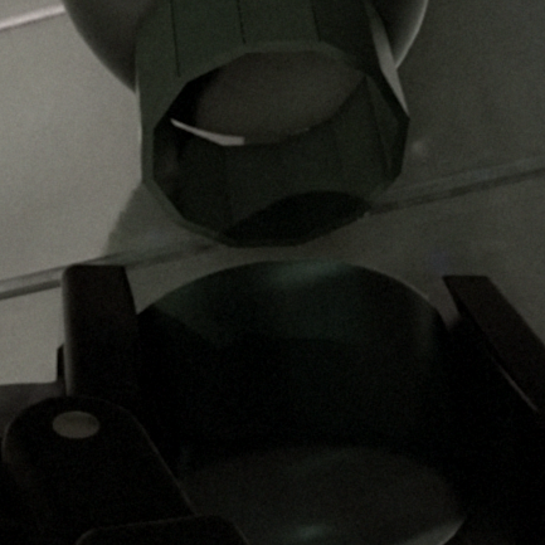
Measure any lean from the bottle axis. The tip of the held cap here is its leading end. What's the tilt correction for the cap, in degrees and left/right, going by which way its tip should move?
2° left

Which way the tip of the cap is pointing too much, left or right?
It points too much to the right.

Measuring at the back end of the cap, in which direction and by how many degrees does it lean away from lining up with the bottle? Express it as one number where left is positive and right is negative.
+2°

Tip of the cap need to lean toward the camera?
No

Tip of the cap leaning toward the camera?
Yes

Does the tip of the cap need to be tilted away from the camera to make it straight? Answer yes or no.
yes

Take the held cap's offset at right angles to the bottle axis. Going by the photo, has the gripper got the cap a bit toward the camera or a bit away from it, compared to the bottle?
A bit away from the camera, 10 mm.

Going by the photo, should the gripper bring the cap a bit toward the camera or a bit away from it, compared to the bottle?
A bit toward the camera, 10 mm.

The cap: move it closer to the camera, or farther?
Closer

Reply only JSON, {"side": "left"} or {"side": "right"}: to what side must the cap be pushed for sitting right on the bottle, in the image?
{"side": "right"}
